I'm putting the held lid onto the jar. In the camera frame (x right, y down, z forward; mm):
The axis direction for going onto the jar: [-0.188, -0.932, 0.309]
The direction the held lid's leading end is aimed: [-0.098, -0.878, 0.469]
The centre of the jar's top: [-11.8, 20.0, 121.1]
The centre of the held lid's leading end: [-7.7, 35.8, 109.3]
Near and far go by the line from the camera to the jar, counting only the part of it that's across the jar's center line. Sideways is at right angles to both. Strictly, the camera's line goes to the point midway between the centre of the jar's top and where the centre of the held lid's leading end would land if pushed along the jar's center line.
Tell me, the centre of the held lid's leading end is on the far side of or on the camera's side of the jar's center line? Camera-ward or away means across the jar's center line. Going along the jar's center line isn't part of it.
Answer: Camera's side

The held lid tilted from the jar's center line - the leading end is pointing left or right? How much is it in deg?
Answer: 6 degrees right

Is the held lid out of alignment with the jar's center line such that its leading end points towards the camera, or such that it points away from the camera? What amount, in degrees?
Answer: 9 degrees away
